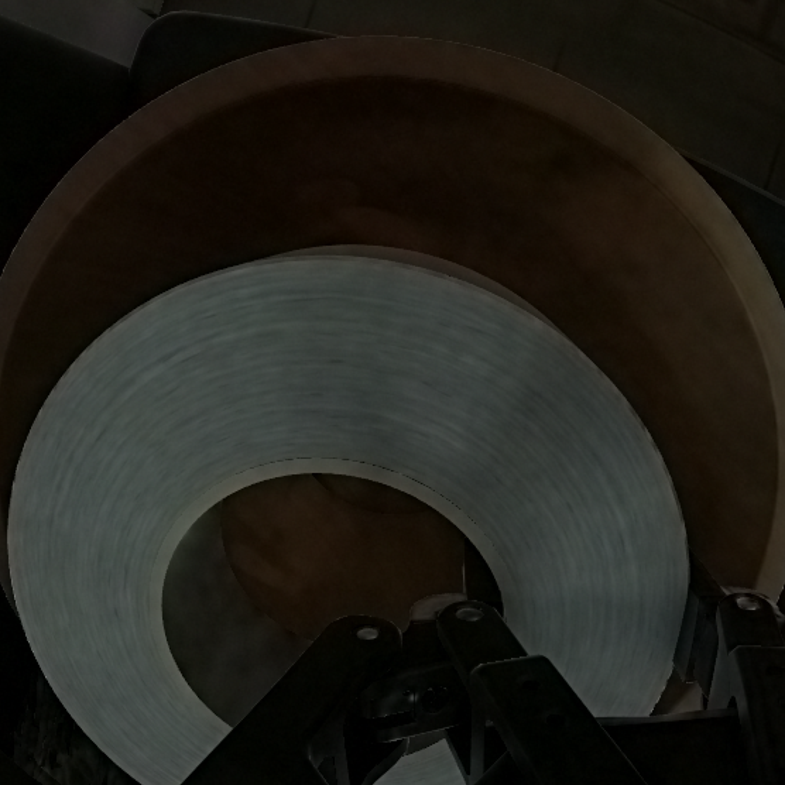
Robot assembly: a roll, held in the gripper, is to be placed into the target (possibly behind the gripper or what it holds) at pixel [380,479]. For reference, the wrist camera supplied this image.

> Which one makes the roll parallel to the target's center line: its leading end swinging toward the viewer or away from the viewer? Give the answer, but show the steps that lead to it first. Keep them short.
If it were straight, the roll would be seen about 26° from end-on
It's seen about 27° from end-on
Its back end leans 27 - 26 = 1° away from the viewer, so its leading end points toward the viewer
So: Away
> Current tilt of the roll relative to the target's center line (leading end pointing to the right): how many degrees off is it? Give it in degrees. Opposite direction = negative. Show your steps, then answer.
Leading end at [353, 537]
30 mm back along its center line: [339, 594]
If it were straight, that would be at [339, 590]
The difference has a component of 1.5 px to the right
At about 4.23 px/mm, that's 1.5 / 4.23 = 0.4 mm
Its back end leans asin(0.4 / 30) = 1° that way, so its leading end points to the left
So: -1
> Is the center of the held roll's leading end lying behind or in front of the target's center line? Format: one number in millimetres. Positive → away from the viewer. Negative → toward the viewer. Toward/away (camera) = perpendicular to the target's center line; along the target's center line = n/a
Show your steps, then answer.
Leading end at [353, 537], target at [380, 479]
Gap along the axis ≈ 80.5 mm
Pushed straight in, it lands at [378, 449]
Its miss has a component of 28.7 px toward the viewer
Scale that way ≈ 2.45 px/mm
Offset = 28.7 / 2.45 = 11.7 mm
So: -11.7
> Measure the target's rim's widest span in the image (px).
619
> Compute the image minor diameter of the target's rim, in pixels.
582
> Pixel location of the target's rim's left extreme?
[81, 406]
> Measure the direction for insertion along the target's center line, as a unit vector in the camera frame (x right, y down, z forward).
[-0.02, -0.44, 0.90]
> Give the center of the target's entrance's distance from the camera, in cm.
26.7 cm
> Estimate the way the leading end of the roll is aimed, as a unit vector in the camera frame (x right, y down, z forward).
[-0.02, -0.47, 0.88]
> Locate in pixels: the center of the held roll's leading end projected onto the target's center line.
[357, 577]
